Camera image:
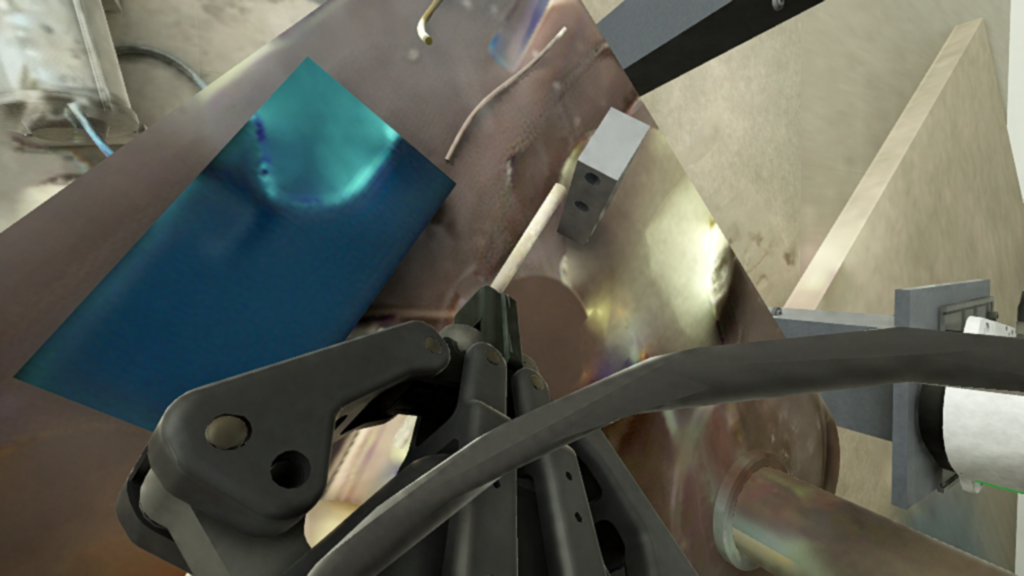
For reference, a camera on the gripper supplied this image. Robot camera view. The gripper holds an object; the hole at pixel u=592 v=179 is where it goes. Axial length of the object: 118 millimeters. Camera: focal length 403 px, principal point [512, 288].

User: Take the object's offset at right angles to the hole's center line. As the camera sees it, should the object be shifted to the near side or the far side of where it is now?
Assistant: the far side
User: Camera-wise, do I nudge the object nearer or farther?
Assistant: farther
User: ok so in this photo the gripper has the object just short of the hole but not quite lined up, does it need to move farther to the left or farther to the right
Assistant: farther to the right
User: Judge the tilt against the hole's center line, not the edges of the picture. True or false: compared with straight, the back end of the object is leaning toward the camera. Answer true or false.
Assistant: false
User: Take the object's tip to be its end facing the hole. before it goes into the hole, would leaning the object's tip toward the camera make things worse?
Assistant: yes
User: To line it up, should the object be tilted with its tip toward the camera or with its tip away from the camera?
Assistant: Tilt it 10° with its tip away from the camera.
